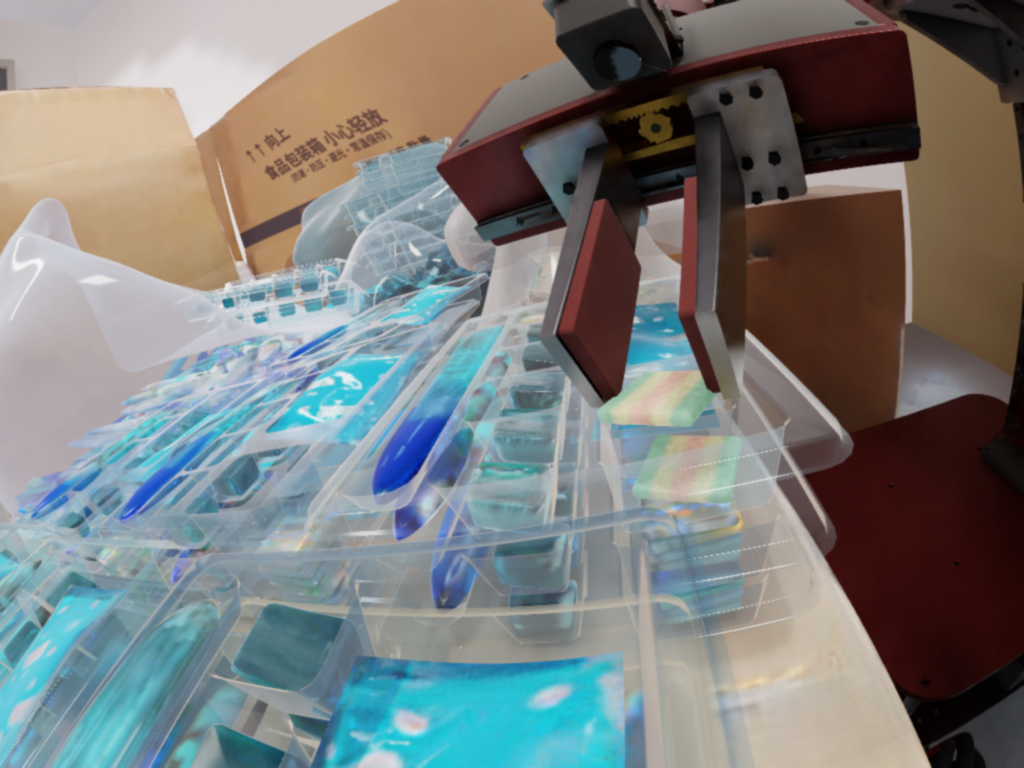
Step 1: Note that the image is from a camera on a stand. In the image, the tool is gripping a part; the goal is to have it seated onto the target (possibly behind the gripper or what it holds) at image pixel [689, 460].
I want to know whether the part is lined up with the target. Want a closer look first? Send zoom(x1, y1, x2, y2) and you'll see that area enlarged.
zoom(520, 300, 780, 560)
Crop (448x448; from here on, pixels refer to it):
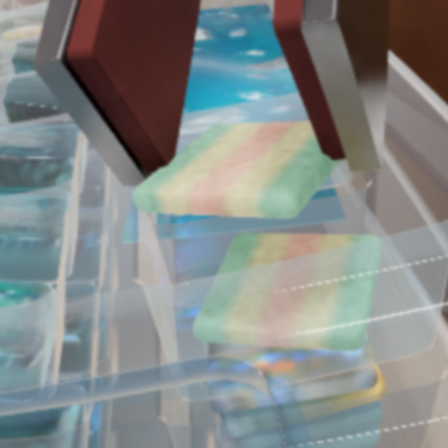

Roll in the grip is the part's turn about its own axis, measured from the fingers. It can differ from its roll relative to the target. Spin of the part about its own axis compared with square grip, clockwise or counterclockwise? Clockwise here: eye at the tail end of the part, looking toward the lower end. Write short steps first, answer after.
Across its lower end, its midline runs from (178, 175) to (331, 177)
Square in the fingers, that would run from (172, 181) to (336, 170)
So it's rolled about 11° clockwise
Answer: clockwise

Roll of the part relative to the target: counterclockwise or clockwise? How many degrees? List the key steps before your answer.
Across its lower end, its midline runs from (178, 175) to (331, 177)
Matched to the target, that would run from (171, 182) to (336, 169)
So it's rolled about 12° clockwise
Answer: 12° clockwise

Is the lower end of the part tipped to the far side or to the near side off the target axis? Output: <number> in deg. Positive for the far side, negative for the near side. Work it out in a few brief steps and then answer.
Lower end at (251, 176)
10 mm back along its center line: (235, 96)
If it were straight, that would be at (240, 98)
The difference has a component of 2.8 px to the far side
At about 3.25 px/mm, that's 2.8 / 3.25 = 0.9 mm
Its tail end leans asin(0.9 / 10) = 5° that way, so its lower end points to the near side
Answer: -5

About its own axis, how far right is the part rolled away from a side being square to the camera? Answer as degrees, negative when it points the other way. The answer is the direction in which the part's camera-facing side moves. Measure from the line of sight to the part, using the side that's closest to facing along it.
-29

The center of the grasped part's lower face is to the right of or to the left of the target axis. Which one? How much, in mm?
3.7 mm left

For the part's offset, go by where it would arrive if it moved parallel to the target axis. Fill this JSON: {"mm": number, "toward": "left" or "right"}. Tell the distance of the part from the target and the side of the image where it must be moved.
{"mm": 3.7, "toward": "right"}

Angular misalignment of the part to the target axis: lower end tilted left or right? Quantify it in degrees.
3° right

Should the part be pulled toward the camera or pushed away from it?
pulled

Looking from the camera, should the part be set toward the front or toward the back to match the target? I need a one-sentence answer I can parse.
It should be set toward the front.
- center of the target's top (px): (292, 277)
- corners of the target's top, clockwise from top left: (234, 230), (382, 232), (363, 335), (189, 325)
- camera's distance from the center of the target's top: 10.4 cm
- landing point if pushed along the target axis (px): (263, 275)
